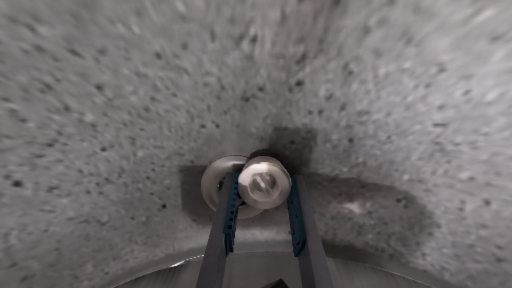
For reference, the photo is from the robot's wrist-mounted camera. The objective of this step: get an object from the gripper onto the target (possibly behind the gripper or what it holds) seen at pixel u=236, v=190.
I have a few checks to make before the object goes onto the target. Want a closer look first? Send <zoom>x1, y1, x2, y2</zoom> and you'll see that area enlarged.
<zoom>140, 40, 380, 280</zoom>
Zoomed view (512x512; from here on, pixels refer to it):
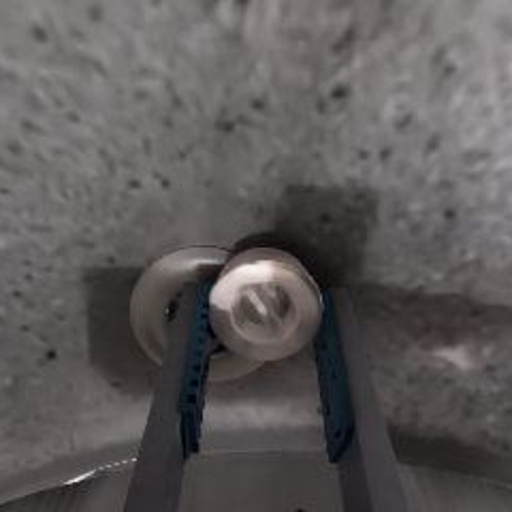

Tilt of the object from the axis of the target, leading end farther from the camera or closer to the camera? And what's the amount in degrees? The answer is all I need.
0.9° farther

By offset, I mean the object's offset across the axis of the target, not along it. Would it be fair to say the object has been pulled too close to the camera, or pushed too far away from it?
pulled

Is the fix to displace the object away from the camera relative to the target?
Yes
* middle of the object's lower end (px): (264, 288)
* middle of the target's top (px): (206, 321)
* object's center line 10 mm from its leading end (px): (264, 303)
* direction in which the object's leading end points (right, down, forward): [0.03, -0.30, 0.95]
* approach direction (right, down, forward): [0.04, -0.32, 0.95]
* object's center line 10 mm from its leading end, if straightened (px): (264, 303)
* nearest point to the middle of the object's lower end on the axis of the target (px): (205, 324)
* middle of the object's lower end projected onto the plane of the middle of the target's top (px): (264, 286)
